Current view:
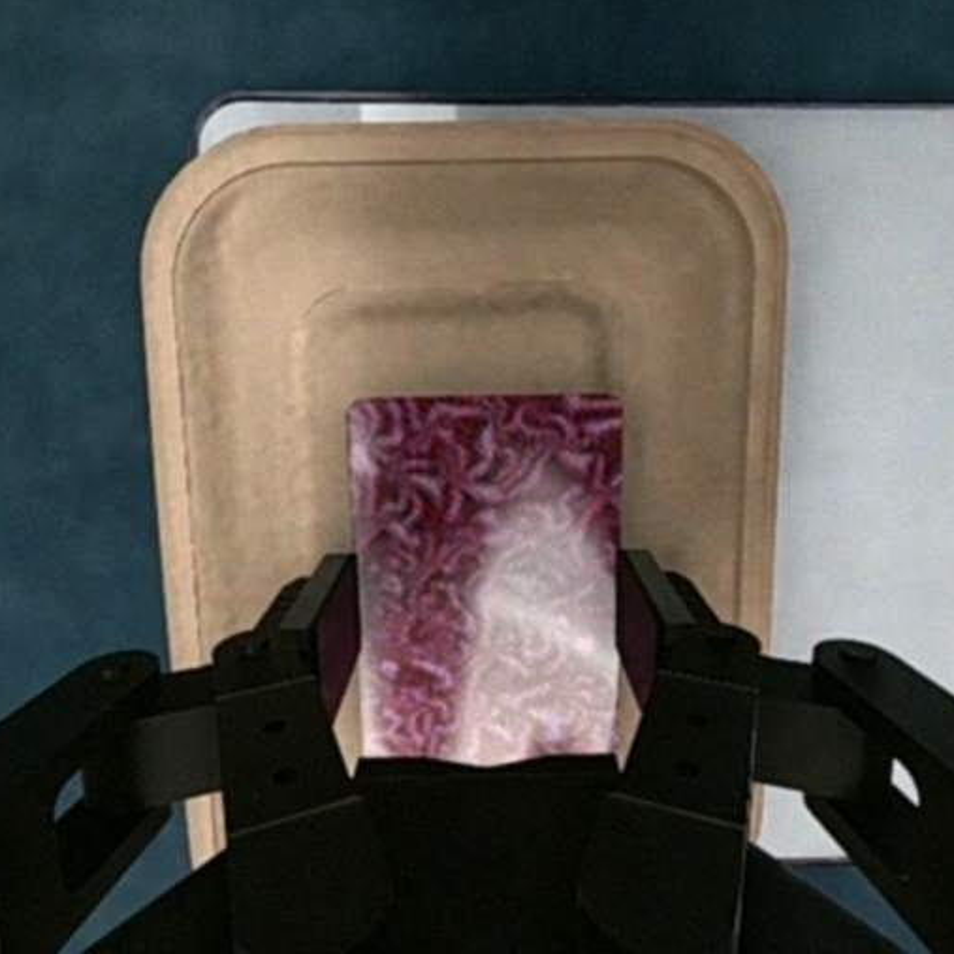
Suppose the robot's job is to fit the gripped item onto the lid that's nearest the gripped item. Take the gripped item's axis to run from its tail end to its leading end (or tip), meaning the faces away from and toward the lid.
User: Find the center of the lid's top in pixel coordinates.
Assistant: (466, 583)
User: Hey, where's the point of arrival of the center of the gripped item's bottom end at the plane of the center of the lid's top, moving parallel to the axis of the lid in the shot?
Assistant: (494, 586)
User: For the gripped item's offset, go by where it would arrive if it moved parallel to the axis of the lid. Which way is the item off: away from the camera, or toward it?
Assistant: away
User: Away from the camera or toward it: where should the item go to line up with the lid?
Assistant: Toward it
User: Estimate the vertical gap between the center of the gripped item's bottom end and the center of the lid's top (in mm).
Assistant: 3.8 mm
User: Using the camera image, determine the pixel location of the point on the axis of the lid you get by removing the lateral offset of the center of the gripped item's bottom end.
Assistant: (466, 589)
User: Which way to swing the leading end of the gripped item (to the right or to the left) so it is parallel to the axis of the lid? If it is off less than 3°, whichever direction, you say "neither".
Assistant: neither
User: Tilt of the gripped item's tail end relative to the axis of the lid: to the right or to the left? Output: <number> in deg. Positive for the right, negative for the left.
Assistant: 0
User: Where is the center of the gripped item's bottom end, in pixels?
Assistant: (494, 593)
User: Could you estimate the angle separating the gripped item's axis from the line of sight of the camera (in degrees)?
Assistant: 25°
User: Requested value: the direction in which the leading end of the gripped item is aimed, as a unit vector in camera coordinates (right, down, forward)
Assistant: [-0.01, -0.18, 0.98]
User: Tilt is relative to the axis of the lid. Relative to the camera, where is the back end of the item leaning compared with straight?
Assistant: Away from the camera
